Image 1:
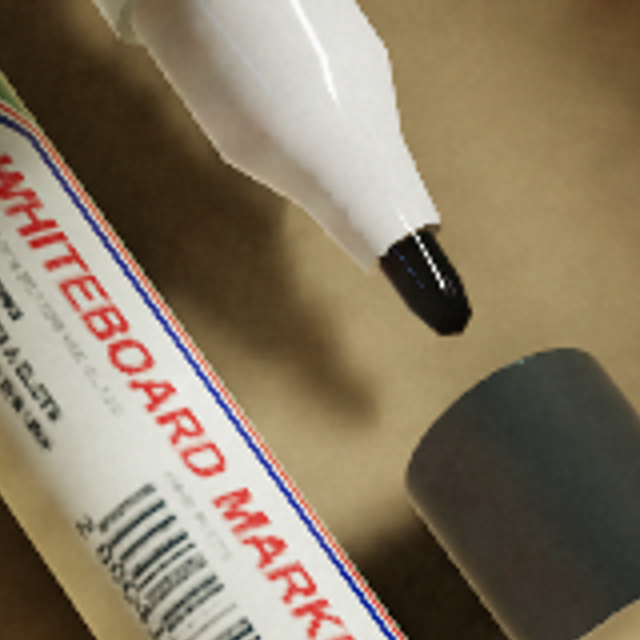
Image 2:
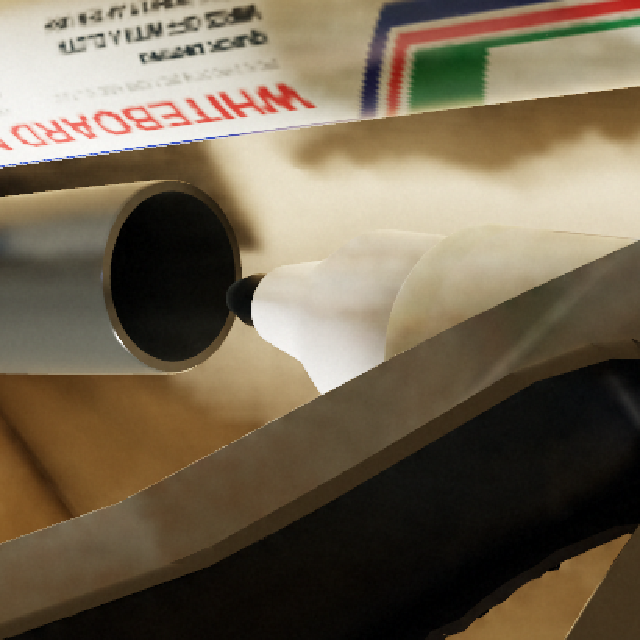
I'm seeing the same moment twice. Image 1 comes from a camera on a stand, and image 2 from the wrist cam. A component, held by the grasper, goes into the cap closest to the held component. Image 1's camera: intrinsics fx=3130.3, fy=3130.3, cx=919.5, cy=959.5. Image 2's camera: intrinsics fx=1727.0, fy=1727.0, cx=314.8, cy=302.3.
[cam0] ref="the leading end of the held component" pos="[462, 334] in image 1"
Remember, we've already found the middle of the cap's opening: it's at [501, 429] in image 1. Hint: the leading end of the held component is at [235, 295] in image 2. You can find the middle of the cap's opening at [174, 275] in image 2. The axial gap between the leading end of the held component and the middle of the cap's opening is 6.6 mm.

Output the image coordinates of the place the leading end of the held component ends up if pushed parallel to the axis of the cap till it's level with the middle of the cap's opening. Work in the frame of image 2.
[174, 298]
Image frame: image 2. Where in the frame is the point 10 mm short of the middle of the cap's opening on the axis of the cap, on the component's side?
[268, 270]
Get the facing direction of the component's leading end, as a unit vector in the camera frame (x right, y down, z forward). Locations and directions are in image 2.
[-0.59, -0.11, 0.80]
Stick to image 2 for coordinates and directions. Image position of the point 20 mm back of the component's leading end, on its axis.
[402, 327]
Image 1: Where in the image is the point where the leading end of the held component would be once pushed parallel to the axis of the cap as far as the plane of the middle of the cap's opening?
[519, 410]
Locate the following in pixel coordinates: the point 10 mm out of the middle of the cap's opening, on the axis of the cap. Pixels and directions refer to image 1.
[415, 314]
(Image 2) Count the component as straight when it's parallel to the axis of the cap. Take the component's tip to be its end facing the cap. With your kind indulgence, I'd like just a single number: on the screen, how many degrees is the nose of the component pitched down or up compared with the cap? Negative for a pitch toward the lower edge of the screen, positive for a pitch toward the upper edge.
+7°
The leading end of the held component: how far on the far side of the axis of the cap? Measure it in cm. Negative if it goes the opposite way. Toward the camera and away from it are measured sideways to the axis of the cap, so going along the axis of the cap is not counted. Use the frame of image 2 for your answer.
-0.01
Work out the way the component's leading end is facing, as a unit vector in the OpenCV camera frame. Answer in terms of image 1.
[0.57, 0.82, 0.04]
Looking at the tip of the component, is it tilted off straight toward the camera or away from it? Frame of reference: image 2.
Away
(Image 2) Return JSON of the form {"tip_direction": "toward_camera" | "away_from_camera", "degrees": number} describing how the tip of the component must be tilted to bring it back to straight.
{"tip_direction": "toward_camera", "degrees": 13}
